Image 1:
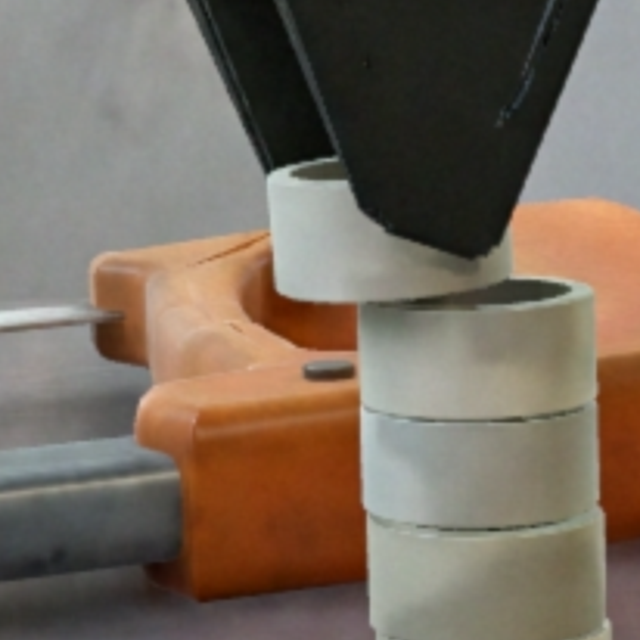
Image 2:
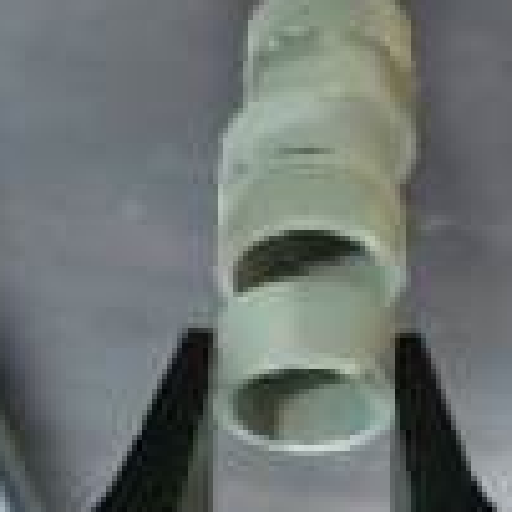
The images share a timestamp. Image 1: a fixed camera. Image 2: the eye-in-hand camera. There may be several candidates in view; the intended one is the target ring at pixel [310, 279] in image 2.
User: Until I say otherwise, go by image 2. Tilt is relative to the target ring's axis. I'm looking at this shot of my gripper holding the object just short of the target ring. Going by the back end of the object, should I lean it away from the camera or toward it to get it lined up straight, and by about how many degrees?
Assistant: Toward the camera, 3.2°
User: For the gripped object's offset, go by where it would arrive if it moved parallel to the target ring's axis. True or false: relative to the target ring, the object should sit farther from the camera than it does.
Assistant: False
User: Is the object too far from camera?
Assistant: Yes
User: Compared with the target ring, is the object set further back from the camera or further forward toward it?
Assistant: Further back
